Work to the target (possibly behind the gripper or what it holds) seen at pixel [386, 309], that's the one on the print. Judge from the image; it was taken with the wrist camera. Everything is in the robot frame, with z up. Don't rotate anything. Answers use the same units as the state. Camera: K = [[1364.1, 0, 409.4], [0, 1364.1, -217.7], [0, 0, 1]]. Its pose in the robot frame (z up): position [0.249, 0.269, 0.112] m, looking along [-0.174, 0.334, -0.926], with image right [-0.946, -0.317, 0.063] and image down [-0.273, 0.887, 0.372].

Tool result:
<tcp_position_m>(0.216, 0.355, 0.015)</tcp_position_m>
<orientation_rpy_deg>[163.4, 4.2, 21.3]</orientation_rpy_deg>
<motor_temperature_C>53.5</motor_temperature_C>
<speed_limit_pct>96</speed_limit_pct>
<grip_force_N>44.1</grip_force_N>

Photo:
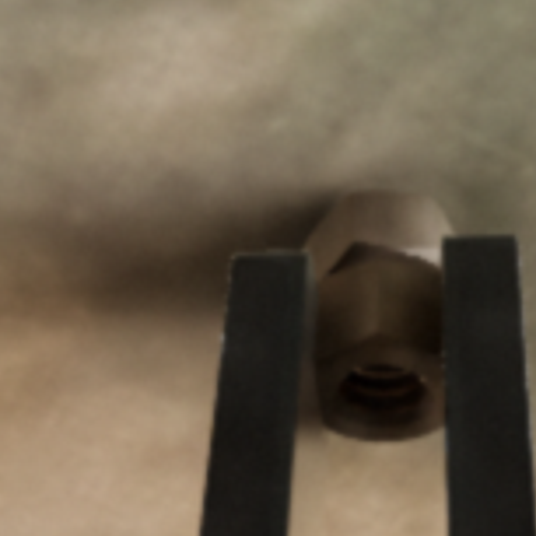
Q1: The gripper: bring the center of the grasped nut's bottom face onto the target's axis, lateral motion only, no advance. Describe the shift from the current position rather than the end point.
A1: (-0.001, 0.003, 0.000)
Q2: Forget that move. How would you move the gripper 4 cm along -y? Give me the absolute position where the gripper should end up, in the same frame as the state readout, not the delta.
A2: (0.216, 0.315, 0.015)
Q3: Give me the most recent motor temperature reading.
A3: 53.5 C
